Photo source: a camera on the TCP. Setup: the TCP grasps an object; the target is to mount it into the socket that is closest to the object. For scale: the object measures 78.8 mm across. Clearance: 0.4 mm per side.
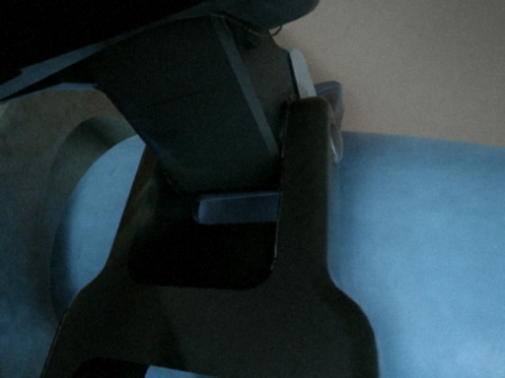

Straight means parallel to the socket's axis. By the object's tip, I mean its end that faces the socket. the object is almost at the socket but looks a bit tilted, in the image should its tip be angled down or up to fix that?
its tip should be angled down.
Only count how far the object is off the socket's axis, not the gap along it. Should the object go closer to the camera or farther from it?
Farther
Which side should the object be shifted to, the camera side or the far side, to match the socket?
The far side, 1.7 mm.
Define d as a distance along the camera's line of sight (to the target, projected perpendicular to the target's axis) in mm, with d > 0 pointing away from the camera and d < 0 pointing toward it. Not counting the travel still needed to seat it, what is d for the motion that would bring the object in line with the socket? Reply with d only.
1.7
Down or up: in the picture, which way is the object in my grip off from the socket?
down
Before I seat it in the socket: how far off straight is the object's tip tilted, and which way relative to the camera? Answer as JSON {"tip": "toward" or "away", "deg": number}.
{"tip": "away", "deg": 24}
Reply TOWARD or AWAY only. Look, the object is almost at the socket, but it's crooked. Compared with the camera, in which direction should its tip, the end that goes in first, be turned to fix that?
TOWARD
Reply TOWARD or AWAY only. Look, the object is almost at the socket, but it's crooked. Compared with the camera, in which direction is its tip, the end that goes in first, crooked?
AWAY
